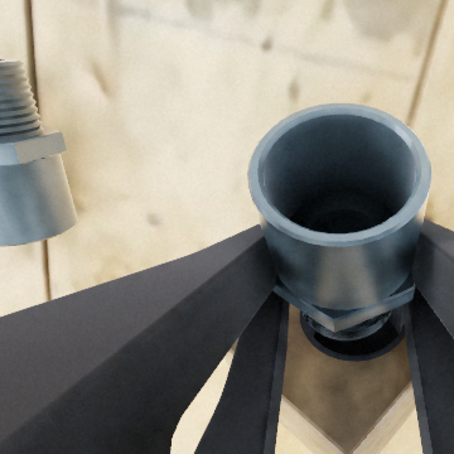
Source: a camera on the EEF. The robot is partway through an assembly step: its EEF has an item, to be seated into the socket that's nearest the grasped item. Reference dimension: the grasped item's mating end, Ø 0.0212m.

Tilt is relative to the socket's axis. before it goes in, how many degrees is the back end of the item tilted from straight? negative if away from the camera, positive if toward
+10°
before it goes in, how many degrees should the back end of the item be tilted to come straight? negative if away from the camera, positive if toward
-10°
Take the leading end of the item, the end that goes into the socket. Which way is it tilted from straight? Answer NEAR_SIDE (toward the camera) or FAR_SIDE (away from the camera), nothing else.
FAR_SIDE
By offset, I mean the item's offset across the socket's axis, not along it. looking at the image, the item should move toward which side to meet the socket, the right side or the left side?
the right side
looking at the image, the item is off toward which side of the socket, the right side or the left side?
the left side
